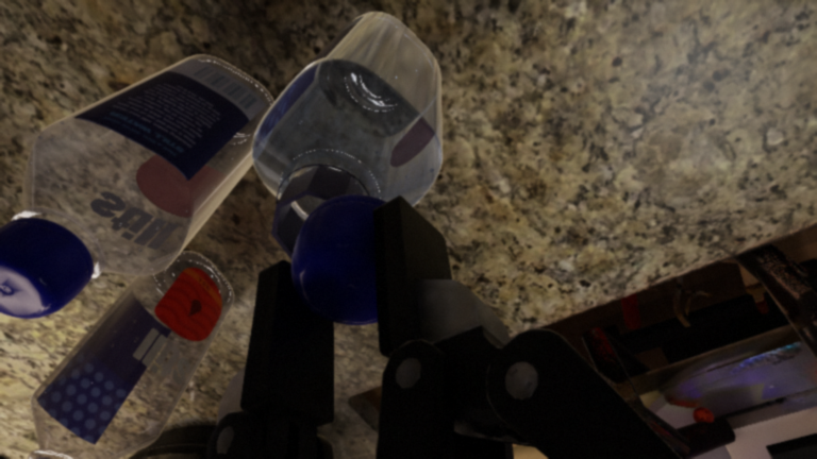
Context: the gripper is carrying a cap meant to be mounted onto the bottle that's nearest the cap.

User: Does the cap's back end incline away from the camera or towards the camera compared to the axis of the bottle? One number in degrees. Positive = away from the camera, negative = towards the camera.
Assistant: 4.6
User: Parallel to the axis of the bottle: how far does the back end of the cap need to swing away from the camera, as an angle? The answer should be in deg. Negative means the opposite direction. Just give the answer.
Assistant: -4.6
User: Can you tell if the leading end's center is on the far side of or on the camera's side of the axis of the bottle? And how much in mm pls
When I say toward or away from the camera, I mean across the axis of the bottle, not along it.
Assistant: Camera's side, 5.5 mm
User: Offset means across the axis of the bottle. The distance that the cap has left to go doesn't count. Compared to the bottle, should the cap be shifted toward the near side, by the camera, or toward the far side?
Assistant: Toward the far side, 5.5 mm.
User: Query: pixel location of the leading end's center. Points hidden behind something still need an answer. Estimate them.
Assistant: (360, 238)
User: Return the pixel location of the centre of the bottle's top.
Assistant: (315, 231)
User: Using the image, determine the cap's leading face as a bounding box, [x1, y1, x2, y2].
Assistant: [304, 191, 416, 280]
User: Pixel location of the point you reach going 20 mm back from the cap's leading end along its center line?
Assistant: (349, 289)
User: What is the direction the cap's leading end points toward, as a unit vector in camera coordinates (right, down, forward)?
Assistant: [0.04, -0.60, 0.80]
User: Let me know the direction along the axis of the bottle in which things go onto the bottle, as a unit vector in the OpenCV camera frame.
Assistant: [0.06, -0.53, 0.85]
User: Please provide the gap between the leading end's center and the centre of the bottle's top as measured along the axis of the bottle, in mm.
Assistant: 4.6 mm
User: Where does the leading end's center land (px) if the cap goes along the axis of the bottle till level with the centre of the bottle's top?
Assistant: (362, 230)
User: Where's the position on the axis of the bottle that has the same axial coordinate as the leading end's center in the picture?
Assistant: (312, 240)
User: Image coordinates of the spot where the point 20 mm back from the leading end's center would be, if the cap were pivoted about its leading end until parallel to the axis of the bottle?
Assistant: (348, 284)
